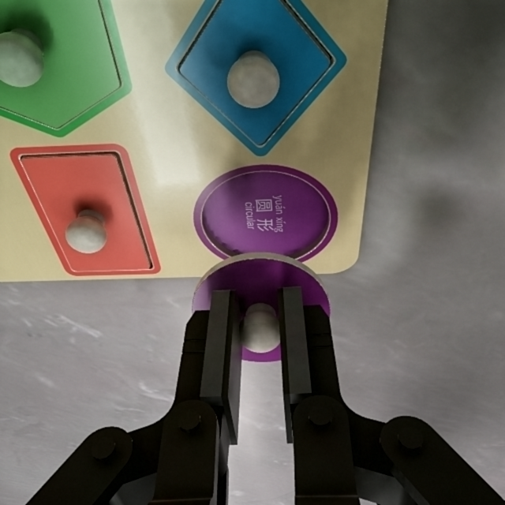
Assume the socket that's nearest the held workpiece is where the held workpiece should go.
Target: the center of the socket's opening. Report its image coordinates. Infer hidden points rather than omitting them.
x=265, y=222
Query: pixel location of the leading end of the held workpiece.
x=261, y=307
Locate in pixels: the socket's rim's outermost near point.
x=266, y=171
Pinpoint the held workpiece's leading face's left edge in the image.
x=192, y=305
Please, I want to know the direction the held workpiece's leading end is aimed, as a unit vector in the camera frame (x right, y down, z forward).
[0.03, -0.58, 0.81]
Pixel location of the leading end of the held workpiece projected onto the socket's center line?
x=264, y=293
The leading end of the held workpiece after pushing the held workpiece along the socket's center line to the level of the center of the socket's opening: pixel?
x=262, y=236
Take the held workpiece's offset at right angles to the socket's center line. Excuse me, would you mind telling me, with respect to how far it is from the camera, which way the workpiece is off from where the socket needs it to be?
Too far from the camera
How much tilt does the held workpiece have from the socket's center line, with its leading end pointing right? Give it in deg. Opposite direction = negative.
0.5
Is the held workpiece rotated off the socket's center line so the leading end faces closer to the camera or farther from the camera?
farther
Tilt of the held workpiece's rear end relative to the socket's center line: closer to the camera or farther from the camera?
closer
